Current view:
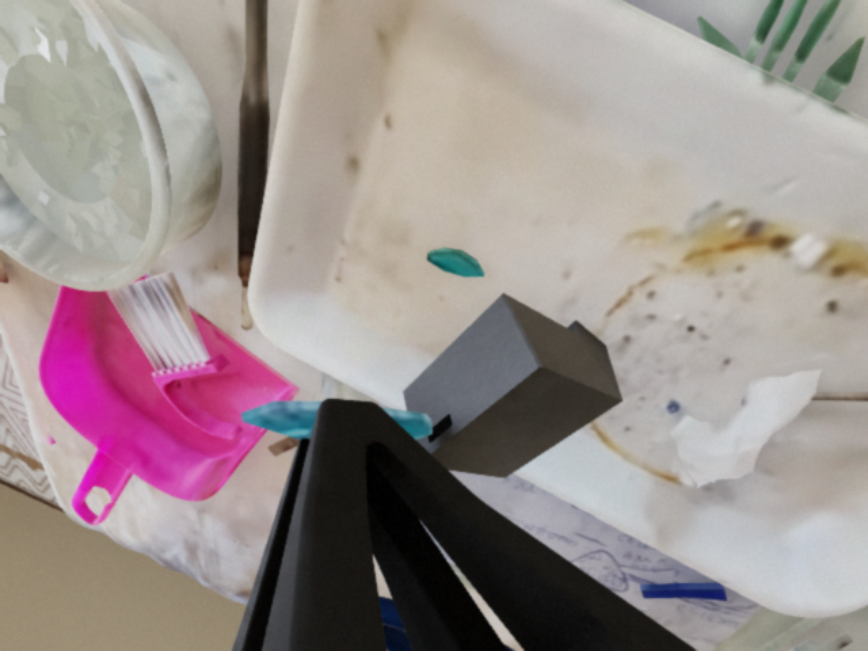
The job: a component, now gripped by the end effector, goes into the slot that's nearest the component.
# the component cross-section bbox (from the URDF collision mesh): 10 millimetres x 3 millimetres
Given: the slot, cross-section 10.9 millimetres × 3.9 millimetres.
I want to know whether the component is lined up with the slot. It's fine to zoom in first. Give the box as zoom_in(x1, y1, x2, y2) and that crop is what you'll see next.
zoom_in(380, 350, 520, 490)
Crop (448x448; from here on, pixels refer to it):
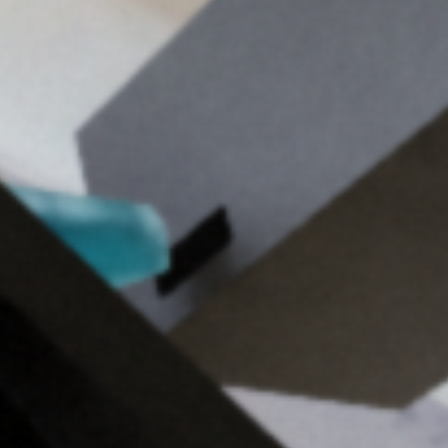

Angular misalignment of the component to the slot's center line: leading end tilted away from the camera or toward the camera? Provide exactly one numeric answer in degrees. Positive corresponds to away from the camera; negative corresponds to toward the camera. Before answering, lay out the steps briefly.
Leading end at (166, 251)
10 mm back along its center line: (76, 245)
If it were straight, that would be at (76, 232)
The difference has a component of 1.5 px toward the camera
At about 6.59 px/mm, that's 1.5 / 6.59 = 0.2 mm
Its tail end leans asin(0.2 / 10) = 1° that way, so its leading end points away from the camera
Final answer: 1

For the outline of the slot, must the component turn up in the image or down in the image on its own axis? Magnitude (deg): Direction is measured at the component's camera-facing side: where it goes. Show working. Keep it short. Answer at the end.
Across its leading end, its midline runs from (158, 266) to (174, 236)
Matched to the slot, that would run from (155, 261) to (176, 241)
So it's rolled about 21° up in the image
Final answer: 21° down

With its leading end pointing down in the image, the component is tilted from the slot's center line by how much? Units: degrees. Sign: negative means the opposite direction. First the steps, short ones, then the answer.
Leading end at (166, 251)
10 mm back along its center line: (76, 245)
If it were straight, that would be at (76, 232)
The difference has a component of 12.8 px down in the image
At about 12.11 px/mm, that's 12.8 / 12.11 = 1.1 mm
Its tail end leans asin(1.1 / 10) = 6° that way, so its leading end points up in the image
Final answer: -6

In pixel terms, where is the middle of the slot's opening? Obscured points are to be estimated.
(191, 252)

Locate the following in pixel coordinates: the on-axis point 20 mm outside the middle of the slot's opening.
(8, 212)

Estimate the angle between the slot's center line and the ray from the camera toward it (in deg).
50

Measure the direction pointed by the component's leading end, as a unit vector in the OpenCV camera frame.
[0.77, 0.22, 0.60]

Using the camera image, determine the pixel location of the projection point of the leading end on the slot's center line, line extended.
(166, 247)

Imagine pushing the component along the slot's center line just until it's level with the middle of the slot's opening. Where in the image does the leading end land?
(191, 257)

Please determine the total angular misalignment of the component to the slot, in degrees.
6
